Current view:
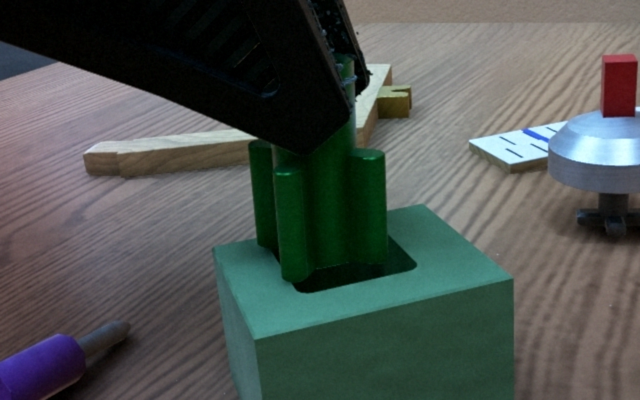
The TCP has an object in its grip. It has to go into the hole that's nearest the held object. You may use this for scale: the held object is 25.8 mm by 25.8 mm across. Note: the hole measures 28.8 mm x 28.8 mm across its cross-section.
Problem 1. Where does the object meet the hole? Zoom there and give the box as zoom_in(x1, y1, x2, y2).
zoom_in(150, 80, 450, 380)
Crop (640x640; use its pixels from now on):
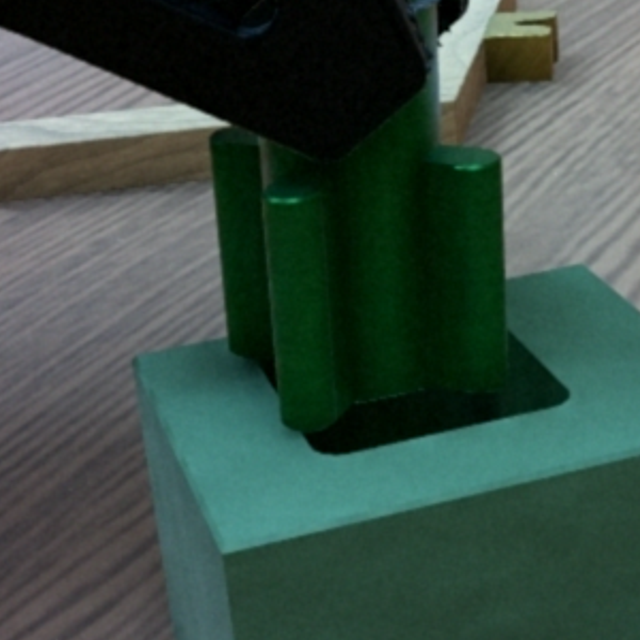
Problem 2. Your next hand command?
Turn the object 3° clockwise, as seen from its upper end. Move the object 4.7 mm right and 2.9 mm closer to the camera. Then guide it straight in.
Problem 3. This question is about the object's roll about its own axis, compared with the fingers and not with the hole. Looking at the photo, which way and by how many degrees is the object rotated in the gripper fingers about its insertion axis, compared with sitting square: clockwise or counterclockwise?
counterclockwise, 32°
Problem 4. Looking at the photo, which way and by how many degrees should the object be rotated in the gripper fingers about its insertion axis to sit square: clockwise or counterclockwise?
clockwise, 32°
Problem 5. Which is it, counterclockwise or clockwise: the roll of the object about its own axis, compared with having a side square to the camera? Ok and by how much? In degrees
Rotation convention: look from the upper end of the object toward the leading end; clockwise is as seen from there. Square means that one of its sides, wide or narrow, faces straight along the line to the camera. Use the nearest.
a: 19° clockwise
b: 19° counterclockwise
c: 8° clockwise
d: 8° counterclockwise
b
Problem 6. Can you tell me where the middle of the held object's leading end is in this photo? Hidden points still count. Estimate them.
(364, 364)
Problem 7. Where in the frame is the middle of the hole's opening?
(407, 376)
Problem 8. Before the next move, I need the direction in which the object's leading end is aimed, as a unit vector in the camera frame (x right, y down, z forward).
[0.06, 0.92, 0.38]
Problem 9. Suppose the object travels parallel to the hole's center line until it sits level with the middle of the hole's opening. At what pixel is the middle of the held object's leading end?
(364, 369)
